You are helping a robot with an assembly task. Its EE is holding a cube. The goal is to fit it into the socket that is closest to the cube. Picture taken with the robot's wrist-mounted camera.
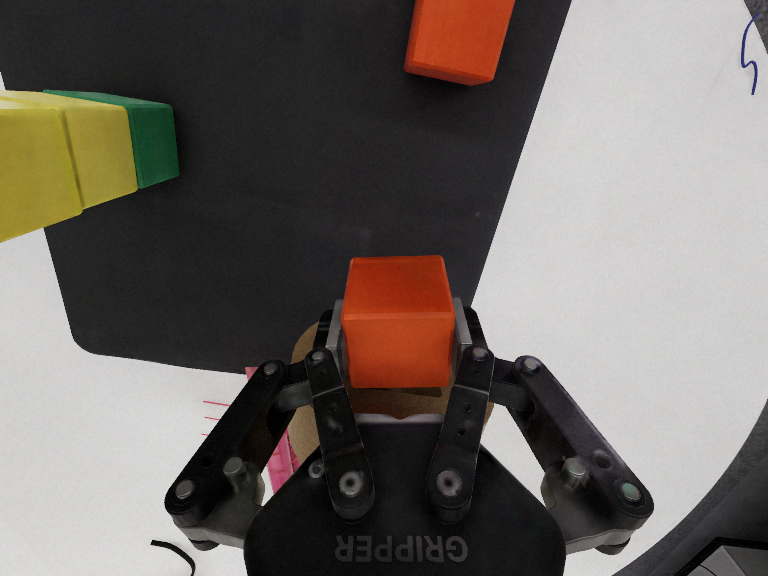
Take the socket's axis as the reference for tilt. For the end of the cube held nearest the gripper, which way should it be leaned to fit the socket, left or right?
right
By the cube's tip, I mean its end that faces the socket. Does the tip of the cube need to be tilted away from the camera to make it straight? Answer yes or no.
no
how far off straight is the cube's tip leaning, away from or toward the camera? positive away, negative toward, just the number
+12°
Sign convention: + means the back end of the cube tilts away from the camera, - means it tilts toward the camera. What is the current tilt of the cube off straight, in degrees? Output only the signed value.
-12
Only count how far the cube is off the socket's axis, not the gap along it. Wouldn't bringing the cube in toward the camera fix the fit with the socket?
No
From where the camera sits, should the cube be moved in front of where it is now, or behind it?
behind
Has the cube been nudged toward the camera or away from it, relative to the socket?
Toward it
